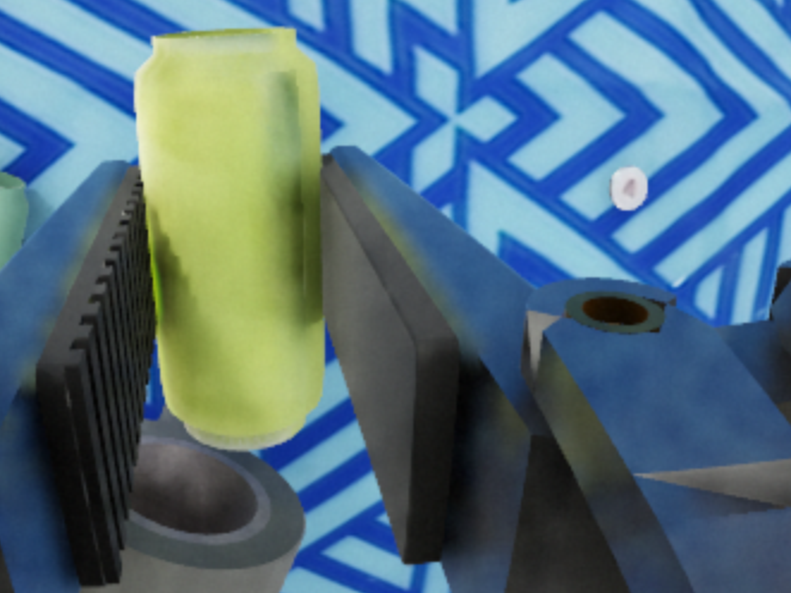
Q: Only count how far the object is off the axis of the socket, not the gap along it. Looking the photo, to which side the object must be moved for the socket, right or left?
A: Left

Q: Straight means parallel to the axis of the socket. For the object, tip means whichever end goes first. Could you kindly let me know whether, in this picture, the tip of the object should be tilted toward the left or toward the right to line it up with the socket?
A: The tip should be tilted toward the left.

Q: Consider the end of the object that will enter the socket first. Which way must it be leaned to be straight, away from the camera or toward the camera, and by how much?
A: Toward the camera, 7°
